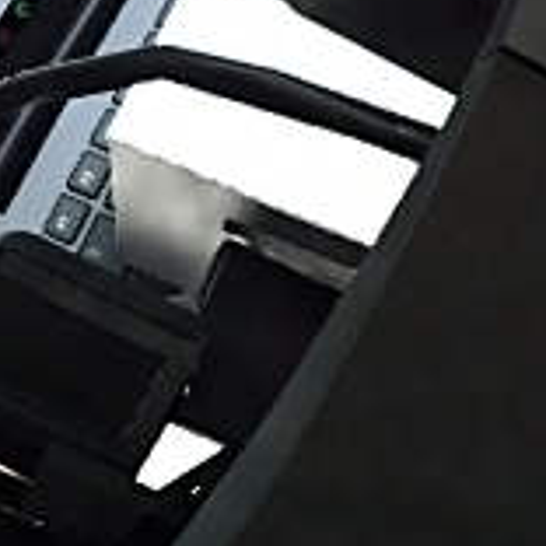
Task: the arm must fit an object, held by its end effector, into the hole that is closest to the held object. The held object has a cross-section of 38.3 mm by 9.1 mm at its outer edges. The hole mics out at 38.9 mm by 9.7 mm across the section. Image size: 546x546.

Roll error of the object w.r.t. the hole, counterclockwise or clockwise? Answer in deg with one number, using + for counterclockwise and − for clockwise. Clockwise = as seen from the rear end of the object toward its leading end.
-9

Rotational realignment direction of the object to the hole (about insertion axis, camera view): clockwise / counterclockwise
counterclockwise

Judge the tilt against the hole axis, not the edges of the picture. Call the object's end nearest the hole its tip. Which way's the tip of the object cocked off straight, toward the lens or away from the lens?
Away

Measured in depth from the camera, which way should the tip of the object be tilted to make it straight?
Toward the camera

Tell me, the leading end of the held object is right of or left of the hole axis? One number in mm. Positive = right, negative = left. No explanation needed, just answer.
-0.1

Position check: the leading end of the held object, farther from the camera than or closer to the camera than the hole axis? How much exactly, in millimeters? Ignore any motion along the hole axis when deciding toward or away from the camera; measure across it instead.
Can't tell exactly from this view: somewhere between 2.0 mm farther and 13.0 mm farther. I'd look again from closer, or from another side.

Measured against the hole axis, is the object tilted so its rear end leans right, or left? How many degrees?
1° right
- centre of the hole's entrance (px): x=308, y=258
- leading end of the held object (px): x=300, y=279
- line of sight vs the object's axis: 67°
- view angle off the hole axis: 72°
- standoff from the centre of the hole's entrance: 3.5 mm
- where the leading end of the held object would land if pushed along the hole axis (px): x=305, y=264
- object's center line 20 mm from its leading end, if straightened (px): x=267, y=363
